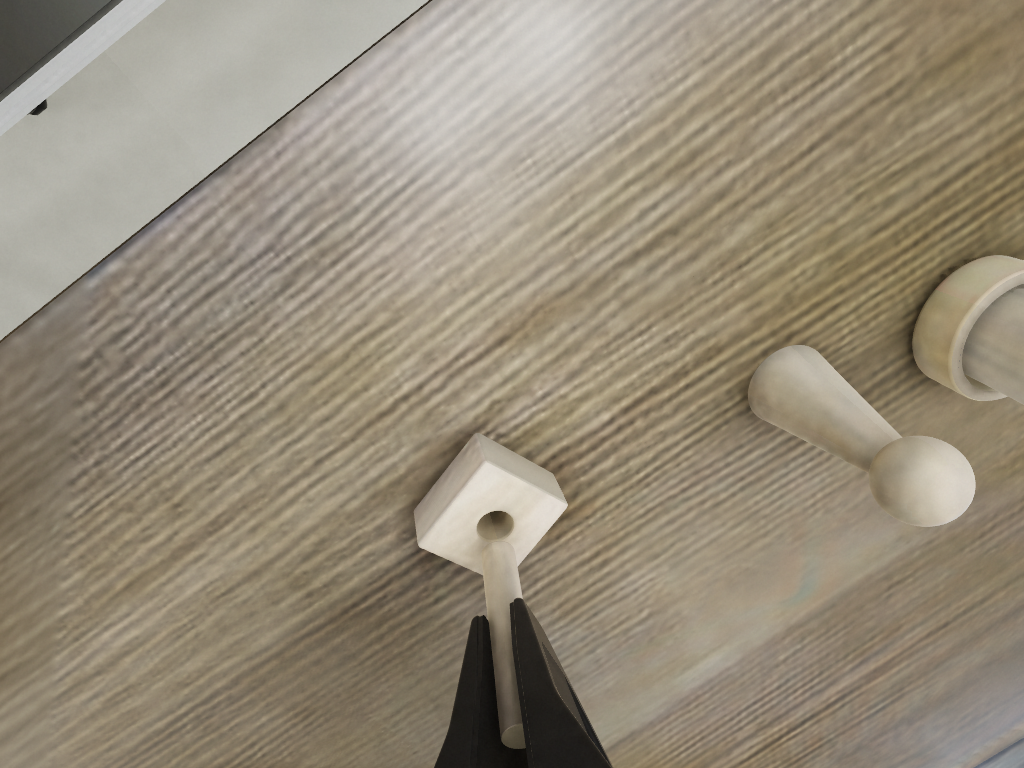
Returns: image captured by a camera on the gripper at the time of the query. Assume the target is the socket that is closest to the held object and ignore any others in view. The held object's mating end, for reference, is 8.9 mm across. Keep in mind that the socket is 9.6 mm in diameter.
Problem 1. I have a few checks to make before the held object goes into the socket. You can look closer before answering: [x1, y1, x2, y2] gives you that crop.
[400, 470, 620, 690]
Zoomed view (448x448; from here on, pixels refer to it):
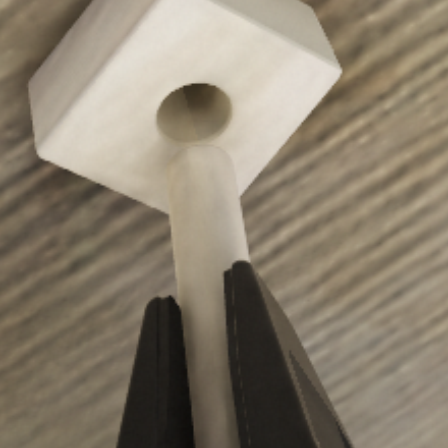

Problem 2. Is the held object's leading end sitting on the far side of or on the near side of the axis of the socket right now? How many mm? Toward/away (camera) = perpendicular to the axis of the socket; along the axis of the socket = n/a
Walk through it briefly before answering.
Leading end at (199, 167), socket at (194, 116)
Gap along the axis ≈ 3.5 mm
Pushed straight in, it lands at (193, 149)
Its miss has a component of 30.8 px to the far side
Scale that way ≈ 6.02 px/mm
Offset = 30.8 / 6.02 = 5.1 mm
Answer: far side, 5.1 mm

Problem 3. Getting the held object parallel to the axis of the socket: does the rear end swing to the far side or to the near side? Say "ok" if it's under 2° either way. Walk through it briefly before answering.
Leading end at (199, 167)
20 mm back along its center line: (218, 296)
If it were straight, that would be at (232, 282)
The difference has a component of 9.9 px to the far side
At about 6.3 px/mm, that's 9.9 / 6.3 = 1.6 mm
Its rear end leans asin(1.6 / 20) = 5° that way, so its leading end points to the near side
Answer: near side

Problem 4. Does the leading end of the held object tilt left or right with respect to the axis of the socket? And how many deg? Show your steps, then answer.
Leading end at (199, 167)
20 mm back along its center line: (218, 296)
If it were straight, that would be at (232, 282)
The difference has a component of 17.4 px left
At about 8.77 px/mm, that's 17.4 / 8.77 = 2.0 mm
Its rear end leans asin(2.0 / 20) = 6° that way, so its leading end points right
Answer: right, 6°
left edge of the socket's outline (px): (157, 128)
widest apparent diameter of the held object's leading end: 69 px
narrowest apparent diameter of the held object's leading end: 49 px
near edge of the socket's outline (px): (185, 87)
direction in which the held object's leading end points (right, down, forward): [-0.13, -0.52, 0.84]
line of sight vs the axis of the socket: 40°
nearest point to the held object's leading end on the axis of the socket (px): (199, 134)
